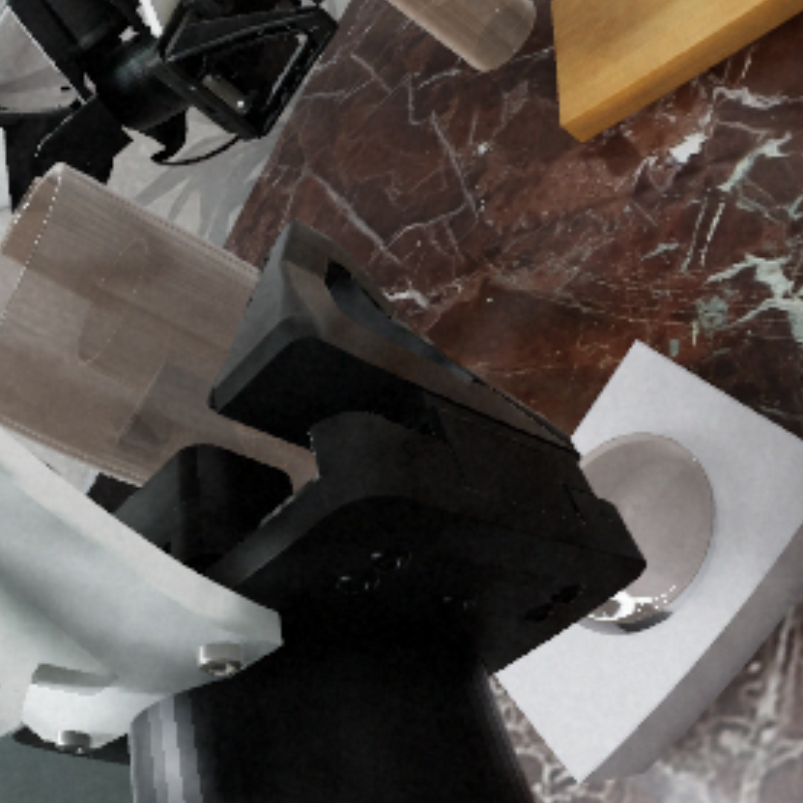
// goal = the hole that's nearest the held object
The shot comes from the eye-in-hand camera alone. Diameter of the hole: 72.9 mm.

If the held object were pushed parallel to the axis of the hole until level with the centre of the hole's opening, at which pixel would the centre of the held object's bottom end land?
[639, 531]
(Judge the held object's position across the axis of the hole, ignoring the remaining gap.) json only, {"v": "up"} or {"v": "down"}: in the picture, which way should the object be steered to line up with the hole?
{"v": "down"}
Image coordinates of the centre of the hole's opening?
[626, 536]
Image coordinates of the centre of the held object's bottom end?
[625, 527]
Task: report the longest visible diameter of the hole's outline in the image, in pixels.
202
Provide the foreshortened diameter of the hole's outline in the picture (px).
163
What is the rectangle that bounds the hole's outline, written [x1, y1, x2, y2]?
[545, 440, 718, 635]
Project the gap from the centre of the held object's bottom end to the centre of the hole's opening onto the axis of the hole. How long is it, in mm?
9.5 mm
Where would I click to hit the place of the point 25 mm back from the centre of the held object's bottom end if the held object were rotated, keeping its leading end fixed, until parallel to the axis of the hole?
[584, 515]
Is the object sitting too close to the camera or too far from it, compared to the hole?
Too close
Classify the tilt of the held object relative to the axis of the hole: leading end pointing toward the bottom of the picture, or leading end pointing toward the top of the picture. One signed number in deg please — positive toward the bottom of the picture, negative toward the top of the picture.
-1
